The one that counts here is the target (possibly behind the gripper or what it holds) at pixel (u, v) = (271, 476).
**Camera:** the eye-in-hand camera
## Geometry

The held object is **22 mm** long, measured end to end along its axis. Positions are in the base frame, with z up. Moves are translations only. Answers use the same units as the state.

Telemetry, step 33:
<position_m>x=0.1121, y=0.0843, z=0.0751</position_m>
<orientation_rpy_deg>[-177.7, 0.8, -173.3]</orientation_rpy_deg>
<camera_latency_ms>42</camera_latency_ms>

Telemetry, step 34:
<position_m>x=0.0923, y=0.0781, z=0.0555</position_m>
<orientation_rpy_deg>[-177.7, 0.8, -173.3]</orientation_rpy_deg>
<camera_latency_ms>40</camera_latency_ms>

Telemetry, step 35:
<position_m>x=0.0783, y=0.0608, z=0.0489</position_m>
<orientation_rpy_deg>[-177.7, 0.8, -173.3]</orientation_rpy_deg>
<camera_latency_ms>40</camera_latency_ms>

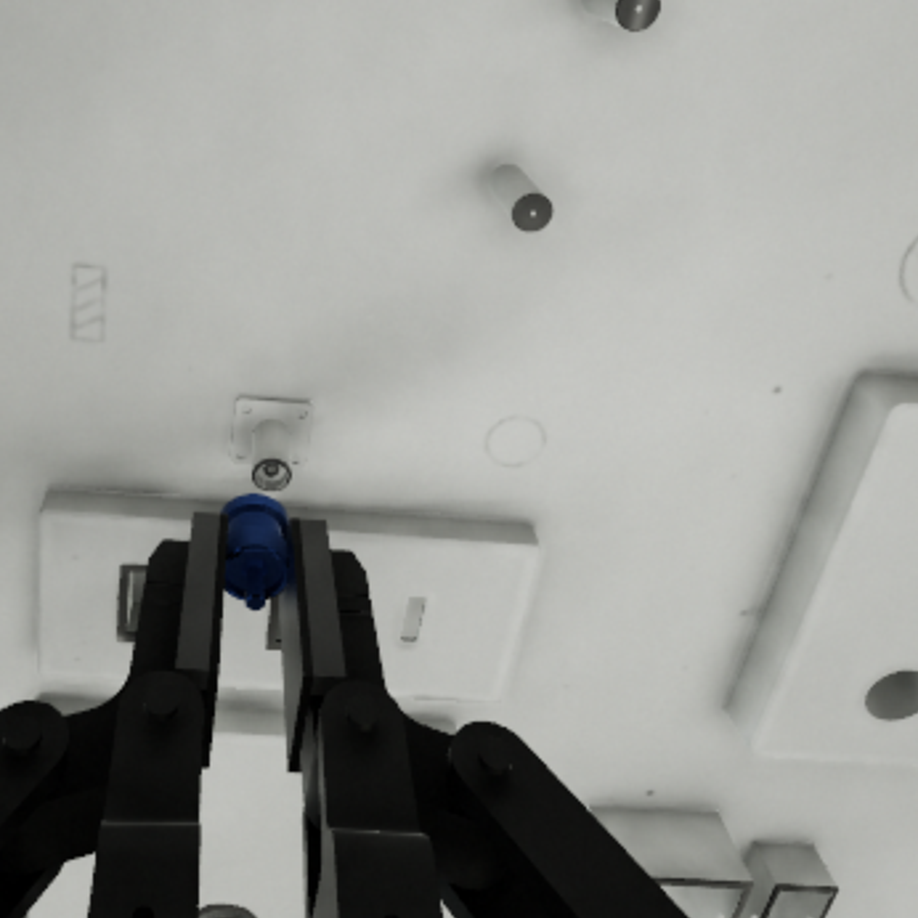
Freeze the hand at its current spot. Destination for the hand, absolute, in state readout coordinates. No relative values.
x=0.0783, y=0.0608, z=0.0489
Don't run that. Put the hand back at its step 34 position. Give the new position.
x=0.0923, y=0.0781, z=0.0555
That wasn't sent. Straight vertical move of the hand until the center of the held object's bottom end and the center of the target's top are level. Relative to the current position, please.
x=0.0000, y=0.0000, z=-0.0104
